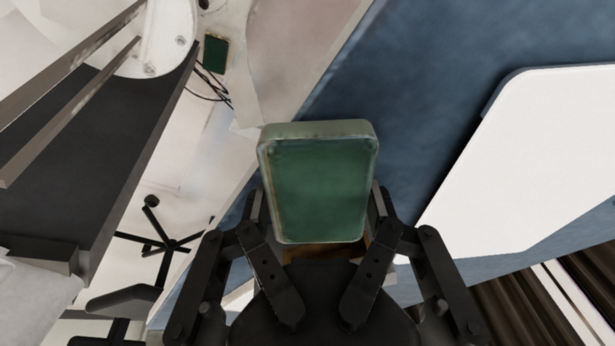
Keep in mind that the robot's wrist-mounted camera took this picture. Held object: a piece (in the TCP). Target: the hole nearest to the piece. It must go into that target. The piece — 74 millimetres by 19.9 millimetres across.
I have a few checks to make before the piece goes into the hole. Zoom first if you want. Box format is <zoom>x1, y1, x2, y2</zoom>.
<zoom>130, 80, 380, 330</zoom>
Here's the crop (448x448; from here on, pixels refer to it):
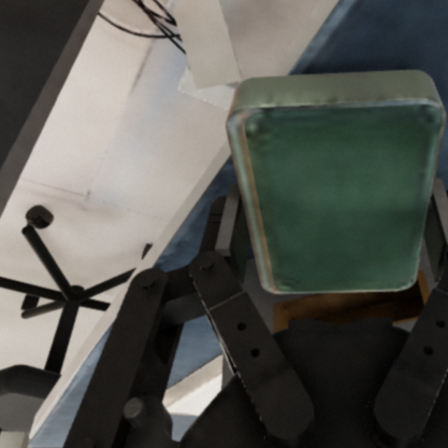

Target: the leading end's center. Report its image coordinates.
(337, 276)

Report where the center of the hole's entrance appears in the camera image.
(349, 309)

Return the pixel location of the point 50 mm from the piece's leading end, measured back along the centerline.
(336, 207)

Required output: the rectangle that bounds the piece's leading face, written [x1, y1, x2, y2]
[271, 258, 405, 295]

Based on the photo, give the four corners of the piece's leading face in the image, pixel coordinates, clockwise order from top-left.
(274, 261), (399, 258), (405, 291), (271, 295)

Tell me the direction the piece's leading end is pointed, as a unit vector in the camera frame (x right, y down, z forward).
[0.04, 0.75, 0.66]

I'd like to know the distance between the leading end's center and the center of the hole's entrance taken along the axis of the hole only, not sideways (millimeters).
19.2 mm

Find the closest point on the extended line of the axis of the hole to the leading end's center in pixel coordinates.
(339, 294)

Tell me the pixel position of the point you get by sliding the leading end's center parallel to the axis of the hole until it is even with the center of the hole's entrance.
(347, 291)

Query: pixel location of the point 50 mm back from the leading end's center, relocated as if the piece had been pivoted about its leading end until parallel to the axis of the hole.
(305, 225)

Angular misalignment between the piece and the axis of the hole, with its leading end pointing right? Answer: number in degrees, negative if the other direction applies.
-15

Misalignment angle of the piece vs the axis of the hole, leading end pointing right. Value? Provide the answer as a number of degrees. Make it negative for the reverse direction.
-15

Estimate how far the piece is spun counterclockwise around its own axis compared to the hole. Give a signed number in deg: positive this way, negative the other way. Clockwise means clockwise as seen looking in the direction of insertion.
-4

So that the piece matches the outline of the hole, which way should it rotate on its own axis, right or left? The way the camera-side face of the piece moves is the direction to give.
right

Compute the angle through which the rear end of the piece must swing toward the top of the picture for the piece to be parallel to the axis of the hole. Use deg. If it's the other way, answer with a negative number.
-9

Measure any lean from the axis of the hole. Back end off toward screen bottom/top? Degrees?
Toward screen top, 9°

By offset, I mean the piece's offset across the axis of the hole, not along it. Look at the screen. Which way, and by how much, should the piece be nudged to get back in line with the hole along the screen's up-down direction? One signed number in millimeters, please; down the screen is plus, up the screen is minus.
+9.8 mm

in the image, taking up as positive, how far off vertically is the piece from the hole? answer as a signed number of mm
+9.8 mm

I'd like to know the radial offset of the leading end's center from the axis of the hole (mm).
9.8 mm
